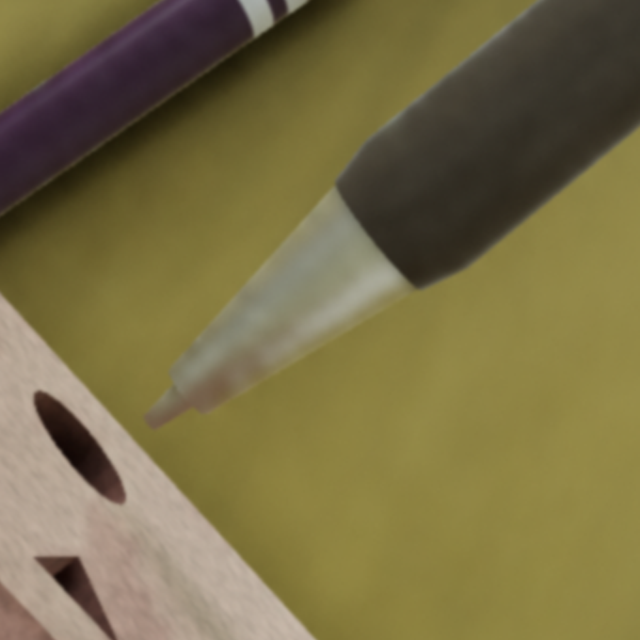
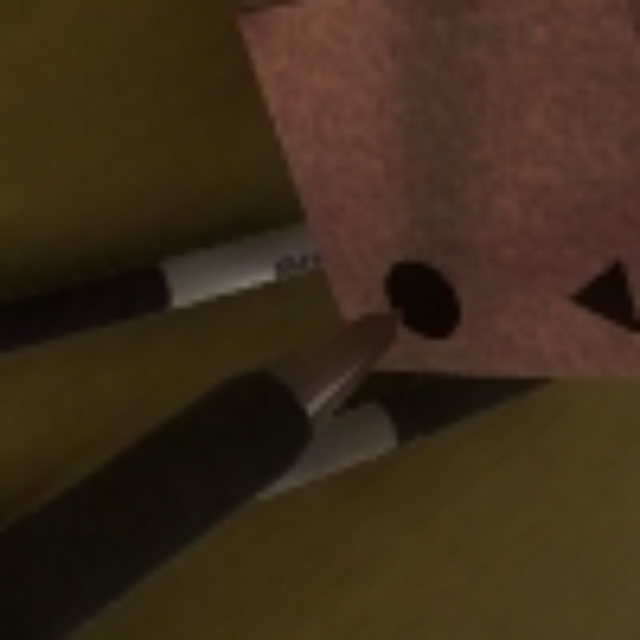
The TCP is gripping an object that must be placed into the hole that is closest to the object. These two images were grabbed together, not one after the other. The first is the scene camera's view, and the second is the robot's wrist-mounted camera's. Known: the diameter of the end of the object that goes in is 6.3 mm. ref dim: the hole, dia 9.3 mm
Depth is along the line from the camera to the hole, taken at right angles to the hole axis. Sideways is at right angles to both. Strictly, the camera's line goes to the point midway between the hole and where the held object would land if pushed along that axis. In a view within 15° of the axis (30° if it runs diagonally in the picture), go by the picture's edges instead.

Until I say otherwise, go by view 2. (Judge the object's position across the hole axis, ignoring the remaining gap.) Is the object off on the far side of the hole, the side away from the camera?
No
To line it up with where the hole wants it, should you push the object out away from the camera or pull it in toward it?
Push out
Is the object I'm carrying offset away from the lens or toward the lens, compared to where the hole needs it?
It's offset toward the lens.
